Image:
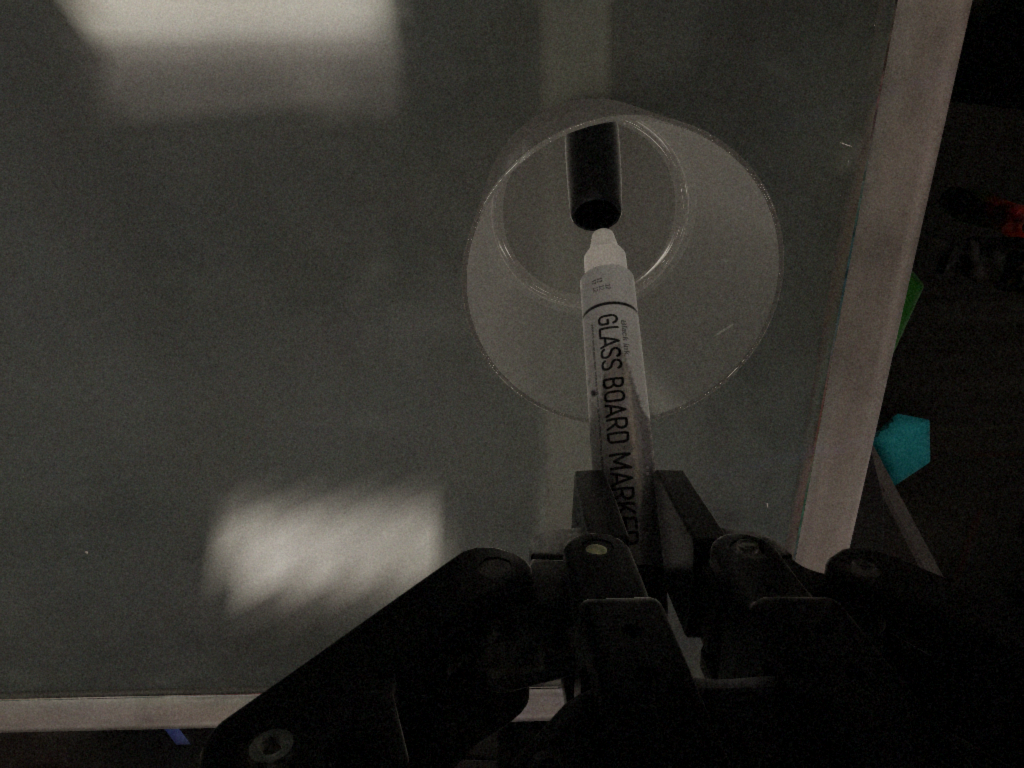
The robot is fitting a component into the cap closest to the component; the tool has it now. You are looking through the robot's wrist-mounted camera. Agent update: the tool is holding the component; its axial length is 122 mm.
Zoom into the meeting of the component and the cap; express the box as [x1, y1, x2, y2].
[550, 200, 670, 320]
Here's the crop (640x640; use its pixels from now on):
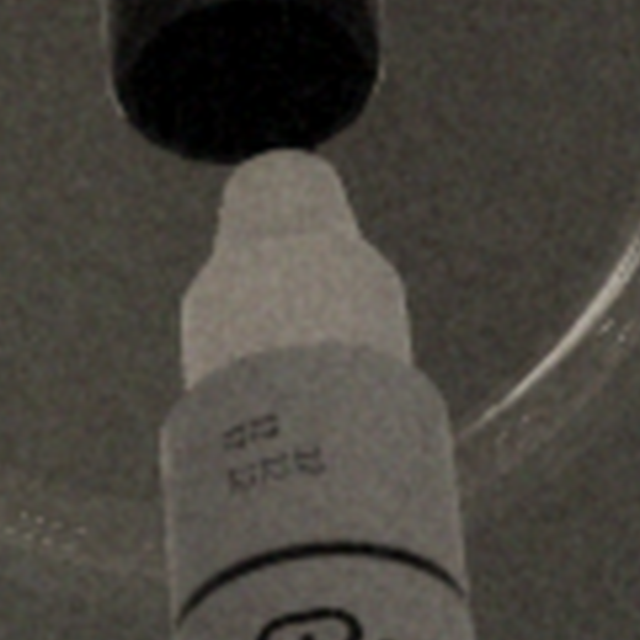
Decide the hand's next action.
It's lined up and straight, so push it straight in.
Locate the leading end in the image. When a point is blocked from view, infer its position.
(274, 103)
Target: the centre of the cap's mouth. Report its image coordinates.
(246, 78)
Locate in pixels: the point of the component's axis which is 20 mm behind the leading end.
(298, 375)
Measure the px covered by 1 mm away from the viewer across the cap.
11.7
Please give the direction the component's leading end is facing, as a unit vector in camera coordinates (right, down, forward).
[0.00, -0.87, 0.50]
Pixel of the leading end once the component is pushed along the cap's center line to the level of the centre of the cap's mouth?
(271, 68)
